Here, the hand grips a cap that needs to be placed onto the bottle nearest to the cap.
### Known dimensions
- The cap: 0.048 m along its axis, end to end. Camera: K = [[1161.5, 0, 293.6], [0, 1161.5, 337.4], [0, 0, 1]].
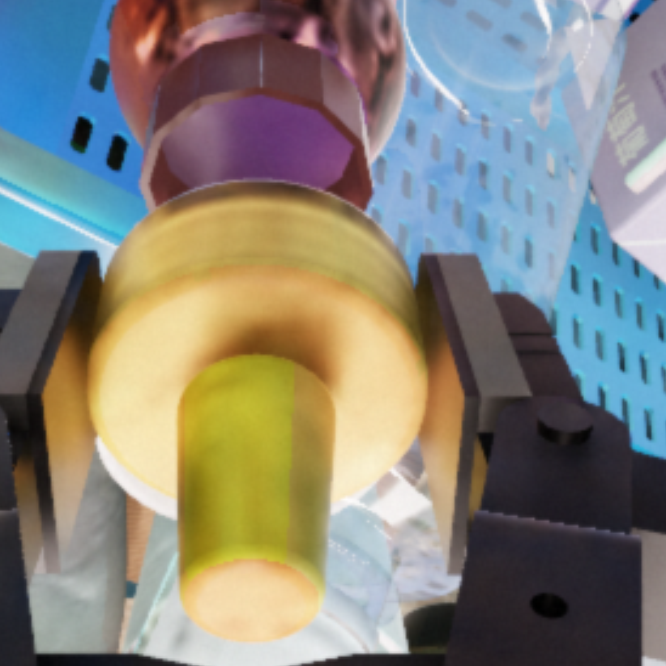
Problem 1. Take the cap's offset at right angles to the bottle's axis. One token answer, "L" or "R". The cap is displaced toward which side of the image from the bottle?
R
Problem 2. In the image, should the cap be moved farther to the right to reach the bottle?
No
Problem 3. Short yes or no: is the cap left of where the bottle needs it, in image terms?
No
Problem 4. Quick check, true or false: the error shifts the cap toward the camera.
True
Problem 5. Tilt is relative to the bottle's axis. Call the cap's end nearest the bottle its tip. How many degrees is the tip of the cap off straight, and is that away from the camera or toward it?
3°, away from the camera
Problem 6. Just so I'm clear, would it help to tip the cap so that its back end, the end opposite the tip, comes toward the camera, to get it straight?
No
